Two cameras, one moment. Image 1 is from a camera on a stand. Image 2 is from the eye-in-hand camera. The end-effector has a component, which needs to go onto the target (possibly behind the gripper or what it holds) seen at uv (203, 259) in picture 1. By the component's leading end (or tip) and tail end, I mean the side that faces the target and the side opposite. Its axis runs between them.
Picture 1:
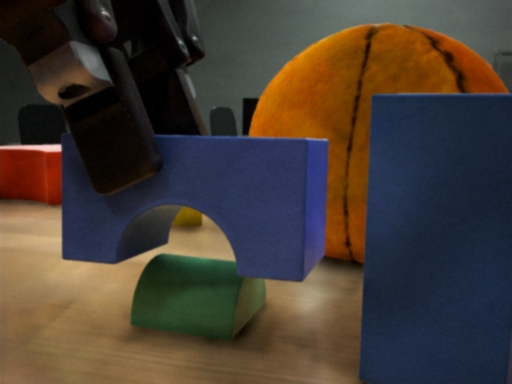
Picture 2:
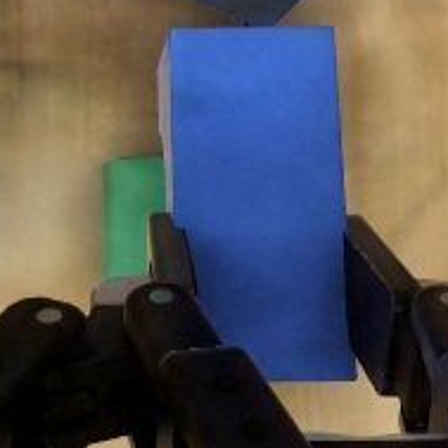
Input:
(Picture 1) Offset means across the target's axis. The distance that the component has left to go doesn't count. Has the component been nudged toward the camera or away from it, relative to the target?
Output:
Toward it
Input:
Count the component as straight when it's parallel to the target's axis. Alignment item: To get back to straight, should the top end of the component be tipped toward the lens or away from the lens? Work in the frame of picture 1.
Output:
The top end should be tipped 3.5° toward the lens.
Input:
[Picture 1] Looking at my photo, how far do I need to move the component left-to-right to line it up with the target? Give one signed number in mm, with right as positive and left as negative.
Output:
+2 mm
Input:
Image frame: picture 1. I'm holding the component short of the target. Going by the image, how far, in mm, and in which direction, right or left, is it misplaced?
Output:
2 mm, left
